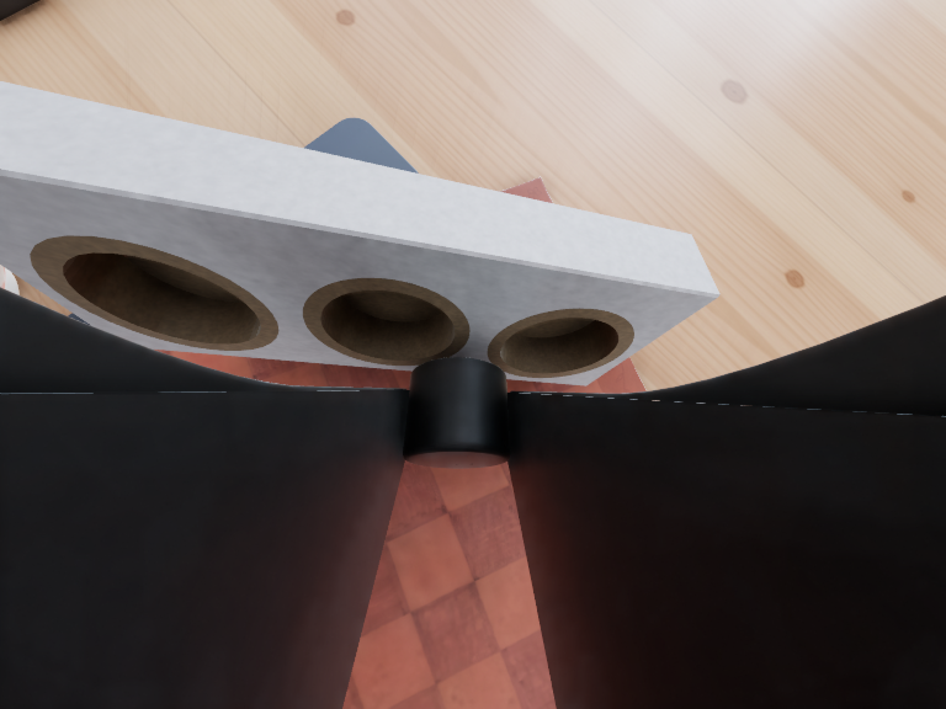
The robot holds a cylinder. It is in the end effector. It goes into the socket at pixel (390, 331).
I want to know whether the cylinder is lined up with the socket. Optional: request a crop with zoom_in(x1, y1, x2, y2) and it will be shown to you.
zoom_in(190, 160, 640, 610)
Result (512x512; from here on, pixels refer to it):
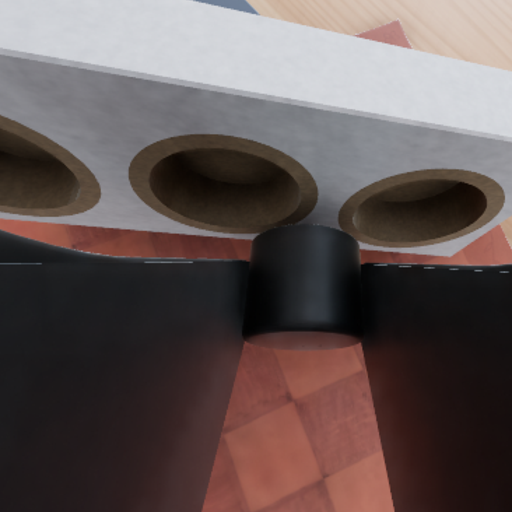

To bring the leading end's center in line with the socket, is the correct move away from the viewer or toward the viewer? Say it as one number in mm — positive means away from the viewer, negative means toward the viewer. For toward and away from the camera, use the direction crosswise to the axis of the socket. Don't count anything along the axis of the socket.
-12.8

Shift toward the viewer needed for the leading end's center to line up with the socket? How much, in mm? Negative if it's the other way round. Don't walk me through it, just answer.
12.8

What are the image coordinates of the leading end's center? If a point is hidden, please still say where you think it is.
[305, 248]

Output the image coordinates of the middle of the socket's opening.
[228, 195]

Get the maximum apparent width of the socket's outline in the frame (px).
153 px

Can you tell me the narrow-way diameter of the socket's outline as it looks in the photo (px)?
77 px

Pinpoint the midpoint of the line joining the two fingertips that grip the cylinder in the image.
[300, 276]

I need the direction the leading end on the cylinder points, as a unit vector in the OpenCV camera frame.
[0.00, -0.88, 0.47]

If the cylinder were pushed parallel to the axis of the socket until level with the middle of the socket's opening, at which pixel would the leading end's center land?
[305, 224]

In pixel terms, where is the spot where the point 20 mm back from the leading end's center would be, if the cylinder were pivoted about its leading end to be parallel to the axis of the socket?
[305, 324]

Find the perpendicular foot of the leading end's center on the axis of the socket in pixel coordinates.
[224, 222]
